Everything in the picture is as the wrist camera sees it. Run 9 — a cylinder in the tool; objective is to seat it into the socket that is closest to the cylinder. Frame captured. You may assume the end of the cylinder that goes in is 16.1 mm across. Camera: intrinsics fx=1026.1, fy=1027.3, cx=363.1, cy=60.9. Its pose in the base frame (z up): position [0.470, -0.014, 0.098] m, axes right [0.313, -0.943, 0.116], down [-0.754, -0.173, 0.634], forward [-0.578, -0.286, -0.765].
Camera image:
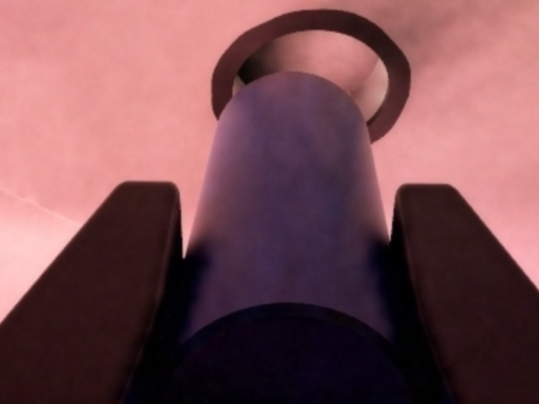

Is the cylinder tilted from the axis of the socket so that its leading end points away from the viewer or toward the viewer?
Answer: Away
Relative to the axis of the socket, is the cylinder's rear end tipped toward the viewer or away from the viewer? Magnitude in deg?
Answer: 25° toward
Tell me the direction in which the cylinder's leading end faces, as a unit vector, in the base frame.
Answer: [-0.39, -0.18, -0.90]
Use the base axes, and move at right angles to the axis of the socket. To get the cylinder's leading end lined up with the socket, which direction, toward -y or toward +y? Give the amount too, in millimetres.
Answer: 2.3 mm -y
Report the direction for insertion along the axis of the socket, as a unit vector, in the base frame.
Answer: [0.00, 0.00, -1.00]
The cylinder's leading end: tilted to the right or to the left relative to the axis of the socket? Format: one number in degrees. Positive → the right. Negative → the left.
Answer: +2
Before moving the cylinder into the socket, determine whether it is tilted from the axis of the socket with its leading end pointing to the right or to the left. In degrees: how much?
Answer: 2° right
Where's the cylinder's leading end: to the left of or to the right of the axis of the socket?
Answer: Left
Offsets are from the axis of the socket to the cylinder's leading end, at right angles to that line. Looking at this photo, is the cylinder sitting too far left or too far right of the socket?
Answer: It's sitting too far left.
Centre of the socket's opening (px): (311,92)
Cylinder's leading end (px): (292,144)
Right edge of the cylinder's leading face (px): (369,137)
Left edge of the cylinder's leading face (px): (214,152)
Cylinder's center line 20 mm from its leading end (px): (289,222)
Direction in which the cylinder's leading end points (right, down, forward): [-0.06, -0.25, 0.97]
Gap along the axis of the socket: 7.4 mm
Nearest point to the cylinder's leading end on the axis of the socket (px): (317,139)
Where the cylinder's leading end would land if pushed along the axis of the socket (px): (287,97)
